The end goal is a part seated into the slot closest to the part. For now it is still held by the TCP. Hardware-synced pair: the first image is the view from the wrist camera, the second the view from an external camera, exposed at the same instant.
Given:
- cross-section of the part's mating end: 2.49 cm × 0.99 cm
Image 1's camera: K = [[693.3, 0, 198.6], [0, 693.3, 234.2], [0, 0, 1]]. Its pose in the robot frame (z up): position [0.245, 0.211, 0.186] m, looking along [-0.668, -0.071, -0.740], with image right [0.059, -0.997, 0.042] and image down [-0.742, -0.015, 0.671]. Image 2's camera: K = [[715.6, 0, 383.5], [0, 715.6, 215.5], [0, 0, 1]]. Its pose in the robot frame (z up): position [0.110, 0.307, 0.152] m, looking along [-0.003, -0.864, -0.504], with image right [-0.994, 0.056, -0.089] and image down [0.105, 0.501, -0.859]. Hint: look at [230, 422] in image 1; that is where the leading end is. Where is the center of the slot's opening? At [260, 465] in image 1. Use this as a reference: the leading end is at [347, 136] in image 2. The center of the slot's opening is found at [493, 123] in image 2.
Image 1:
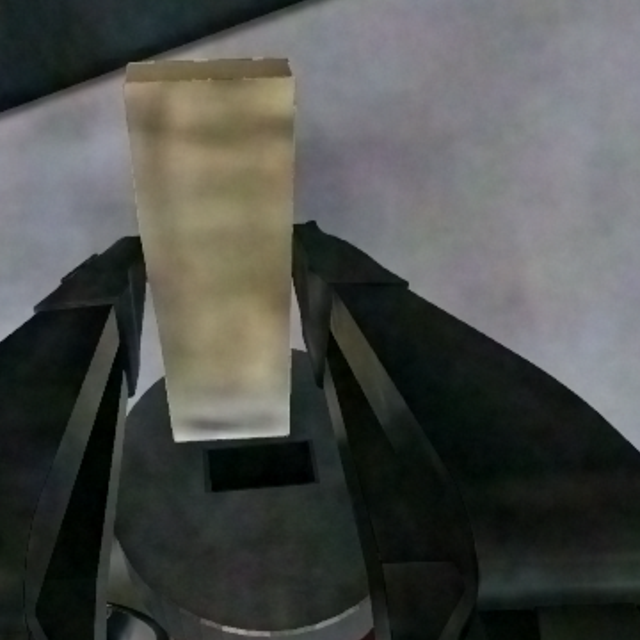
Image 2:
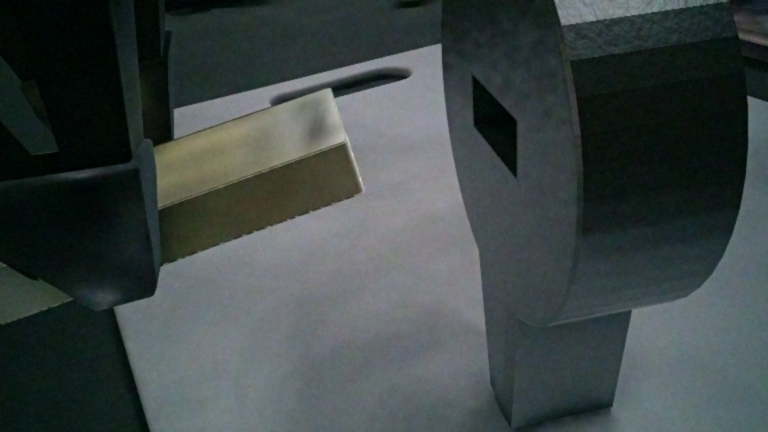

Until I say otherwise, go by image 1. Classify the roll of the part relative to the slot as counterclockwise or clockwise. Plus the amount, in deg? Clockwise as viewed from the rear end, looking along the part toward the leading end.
Clockwise, 1.8°
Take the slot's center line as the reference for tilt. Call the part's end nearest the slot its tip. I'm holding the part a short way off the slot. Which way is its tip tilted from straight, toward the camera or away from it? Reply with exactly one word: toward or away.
toward
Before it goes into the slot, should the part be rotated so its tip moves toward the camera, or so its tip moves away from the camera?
It should be rotated so its tip moves away from the camera.
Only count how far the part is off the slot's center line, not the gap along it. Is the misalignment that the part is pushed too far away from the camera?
No
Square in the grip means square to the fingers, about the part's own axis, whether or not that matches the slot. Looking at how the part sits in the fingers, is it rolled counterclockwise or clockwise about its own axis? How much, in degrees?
Clockwise, 0.3°
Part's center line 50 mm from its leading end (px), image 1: [218, 223]
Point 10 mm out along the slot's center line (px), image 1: [259, 444]
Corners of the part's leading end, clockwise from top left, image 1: [175, 409], [284, 402], [289, 437], [174, 443]
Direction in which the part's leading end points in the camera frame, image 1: [0.07, 0.86, 0.51]
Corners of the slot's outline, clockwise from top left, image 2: [472, 74], [516, 120], [516, 179], [473, 125]
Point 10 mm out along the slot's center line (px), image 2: [441, 131]
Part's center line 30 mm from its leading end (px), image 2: [181, 193]
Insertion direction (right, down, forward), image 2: [0.98, -0.17, 0.12]
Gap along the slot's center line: 0.028 m
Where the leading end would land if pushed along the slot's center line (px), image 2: [504, 111]
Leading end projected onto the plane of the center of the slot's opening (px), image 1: [235, 486]
